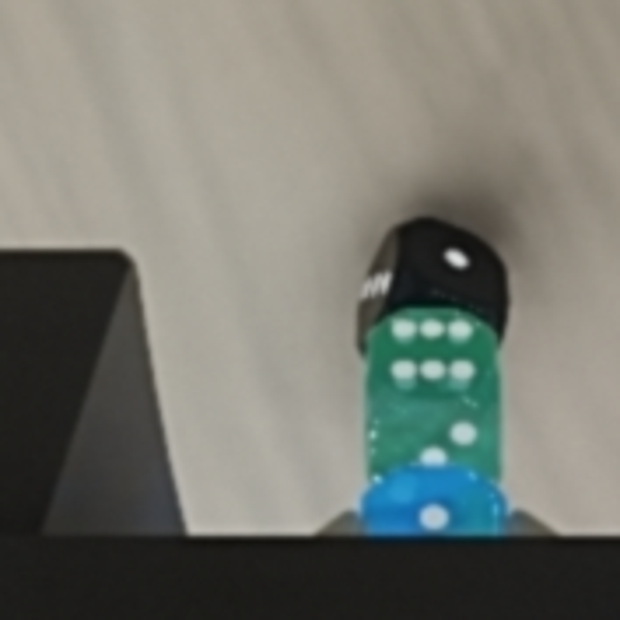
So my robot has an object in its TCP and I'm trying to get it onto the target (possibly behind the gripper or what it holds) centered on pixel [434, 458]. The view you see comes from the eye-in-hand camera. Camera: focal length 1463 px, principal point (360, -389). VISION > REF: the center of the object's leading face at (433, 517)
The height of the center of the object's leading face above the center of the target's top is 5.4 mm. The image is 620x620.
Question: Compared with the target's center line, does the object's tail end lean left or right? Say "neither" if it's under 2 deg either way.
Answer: neither

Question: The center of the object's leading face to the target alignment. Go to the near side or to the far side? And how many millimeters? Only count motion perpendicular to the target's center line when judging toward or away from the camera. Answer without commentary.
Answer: Near side, 1.8 mm

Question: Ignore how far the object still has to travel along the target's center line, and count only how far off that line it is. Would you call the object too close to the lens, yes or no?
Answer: No
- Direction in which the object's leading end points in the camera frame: [0.03, -0.22, 0.97]
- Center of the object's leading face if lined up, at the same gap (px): (435, 502)
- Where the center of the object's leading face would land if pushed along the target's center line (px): (432, 472)
